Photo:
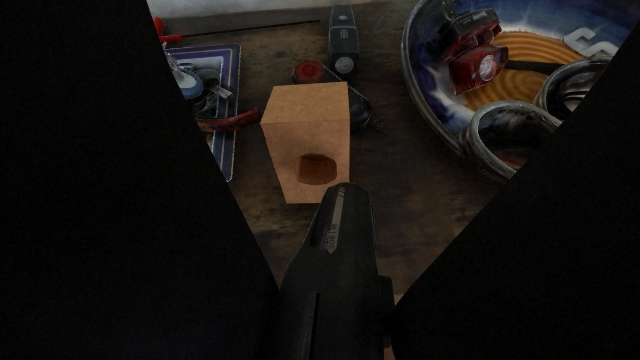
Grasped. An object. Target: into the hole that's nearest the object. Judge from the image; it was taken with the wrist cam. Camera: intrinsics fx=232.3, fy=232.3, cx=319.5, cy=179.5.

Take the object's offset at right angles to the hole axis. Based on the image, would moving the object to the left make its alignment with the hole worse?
No
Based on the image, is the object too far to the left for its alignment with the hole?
No
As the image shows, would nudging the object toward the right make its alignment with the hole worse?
Yes
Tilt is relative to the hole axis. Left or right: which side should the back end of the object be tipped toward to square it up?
Right
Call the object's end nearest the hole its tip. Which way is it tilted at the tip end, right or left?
right
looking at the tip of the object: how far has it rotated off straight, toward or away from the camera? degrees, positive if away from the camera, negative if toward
+21°
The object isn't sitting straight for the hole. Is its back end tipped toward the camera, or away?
Toward
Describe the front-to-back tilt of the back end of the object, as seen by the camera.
Leaning toward the camera
